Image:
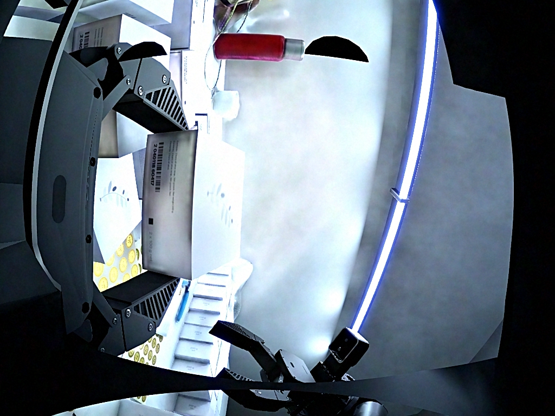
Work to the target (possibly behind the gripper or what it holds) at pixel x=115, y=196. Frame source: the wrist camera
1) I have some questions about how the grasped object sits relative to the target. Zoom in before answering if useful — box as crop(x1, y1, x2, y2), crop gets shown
crop(0, 30, 290, 320)
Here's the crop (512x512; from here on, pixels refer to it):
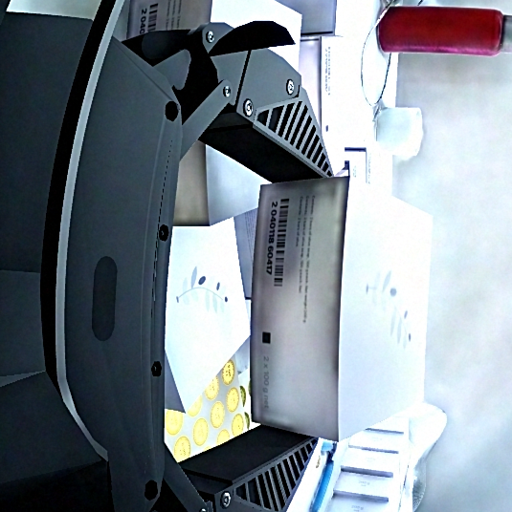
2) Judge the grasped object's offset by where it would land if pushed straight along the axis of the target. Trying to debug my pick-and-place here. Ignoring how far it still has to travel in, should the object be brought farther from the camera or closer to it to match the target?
Farther
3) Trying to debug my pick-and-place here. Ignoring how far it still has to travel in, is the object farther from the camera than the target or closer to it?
Closer
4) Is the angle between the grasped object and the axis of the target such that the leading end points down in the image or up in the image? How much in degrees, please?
Down, 1°
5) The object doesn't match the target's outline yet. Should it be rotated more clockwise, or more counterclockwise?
It should be rotated more counterclockwise.
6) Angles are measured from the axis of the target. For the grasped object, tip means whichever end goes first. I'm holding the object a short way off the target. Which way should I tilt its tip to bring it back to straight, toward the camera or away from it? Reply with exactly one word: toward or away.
toward
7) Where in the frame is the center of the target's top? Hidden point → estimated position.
(203, 294)
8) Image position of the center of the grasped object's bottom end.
(309, 304)
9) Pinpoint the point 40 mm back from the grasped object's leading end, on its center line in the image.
(379, 308)
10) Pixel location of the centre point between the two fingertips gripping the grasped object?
(315, 307)
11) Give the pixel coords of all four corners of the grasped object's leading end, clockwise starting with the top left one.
(260, 184), (359, 217), (351, 390), (251, 422)
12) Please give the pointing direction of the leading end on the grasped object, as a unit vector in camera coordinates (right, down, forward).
[-0.97, -0.06, 0.24]
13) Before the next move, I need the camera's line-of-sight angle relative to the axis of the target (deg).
56°
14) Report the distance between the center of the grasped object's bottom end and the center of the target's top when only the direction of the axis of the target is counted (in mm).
70 mm
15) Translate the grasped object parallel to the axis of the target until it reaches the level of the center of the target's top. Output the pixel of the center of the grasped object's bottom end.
(196, 294)
